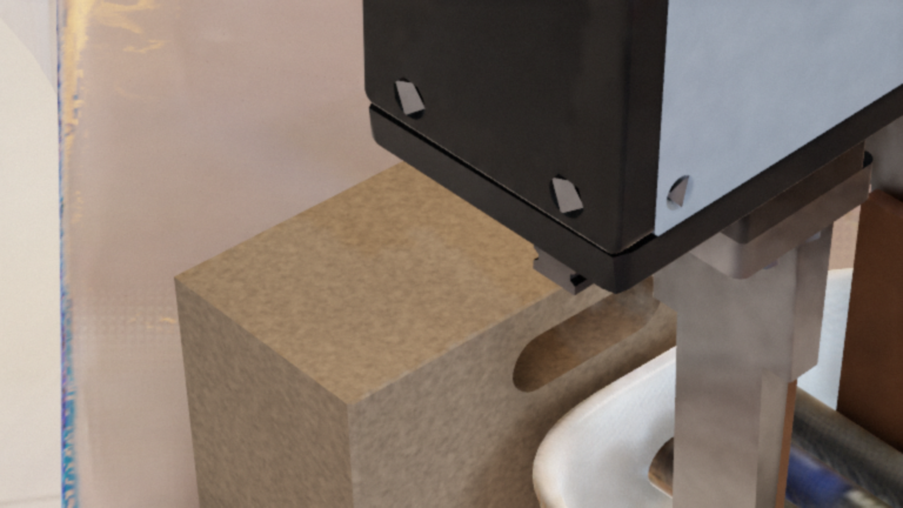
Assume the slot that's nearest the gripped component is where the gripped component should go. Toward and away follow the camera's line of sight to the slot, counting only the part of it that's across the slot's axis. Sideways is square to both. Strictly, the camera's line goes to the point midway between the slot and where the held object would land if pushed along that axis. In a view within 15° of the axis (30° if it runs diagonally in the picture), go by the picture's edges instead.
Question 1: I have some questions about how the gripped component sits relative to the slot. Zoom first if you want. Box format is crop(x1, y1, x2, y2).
crop(433, 38, 903, 508)
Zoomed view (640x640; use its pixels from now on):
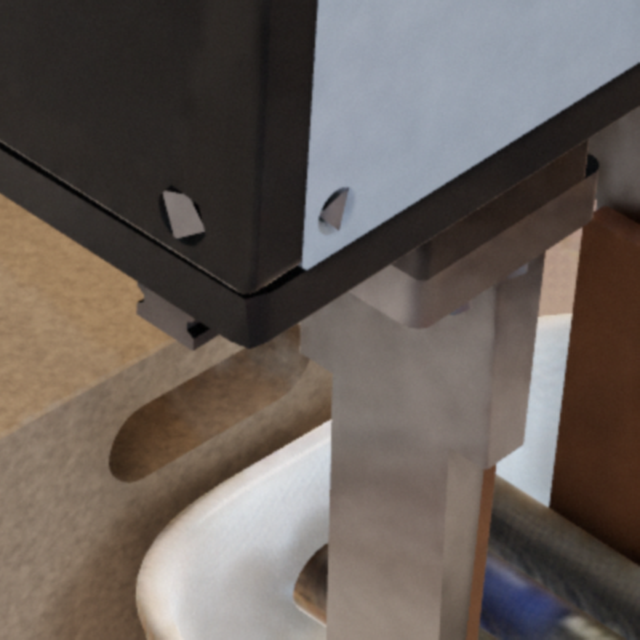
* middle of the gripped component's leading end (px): (382, 529)
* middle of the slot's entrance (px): (212, 402)
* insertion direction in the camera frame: [-0.65, -0.43, 0.62]
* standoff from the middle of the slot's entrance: 23 mm
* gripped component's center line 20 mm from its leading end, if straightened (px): (507, 611)
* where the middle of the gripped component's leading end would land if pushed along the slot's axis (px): (246, 440)
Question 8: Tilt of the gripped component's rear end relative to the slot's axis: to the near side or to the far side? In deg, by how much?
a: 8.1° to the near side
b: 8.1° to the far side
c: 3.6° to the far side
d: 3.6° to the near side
c
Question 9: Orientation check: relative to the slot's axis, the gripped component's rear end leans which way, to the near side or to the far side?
far side
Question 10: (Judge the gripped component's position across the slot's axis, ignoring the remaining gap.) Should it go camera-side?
Yes.
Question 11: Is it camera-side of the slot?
No.
